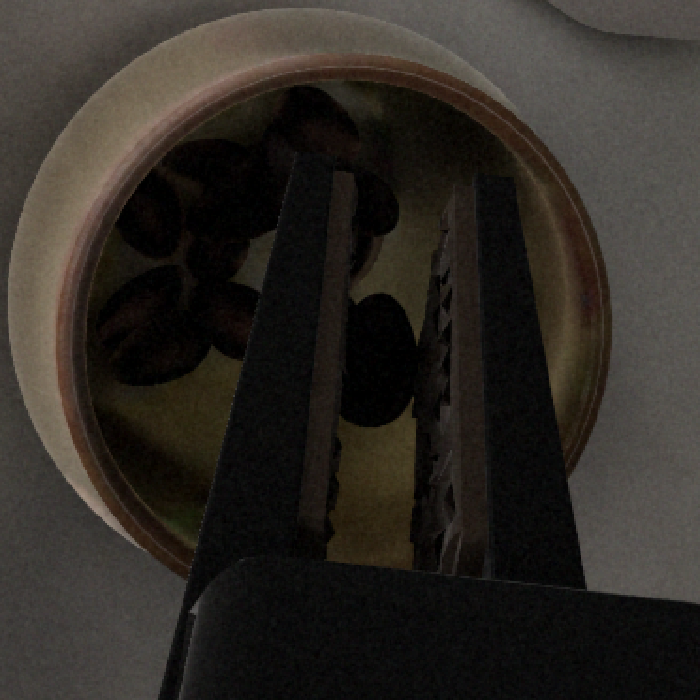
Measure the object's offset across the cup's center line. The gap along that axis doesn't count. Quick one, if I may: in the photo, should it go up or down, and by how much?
Up, 1.6 mm
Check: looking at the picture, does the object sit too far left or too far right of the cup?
Too far right
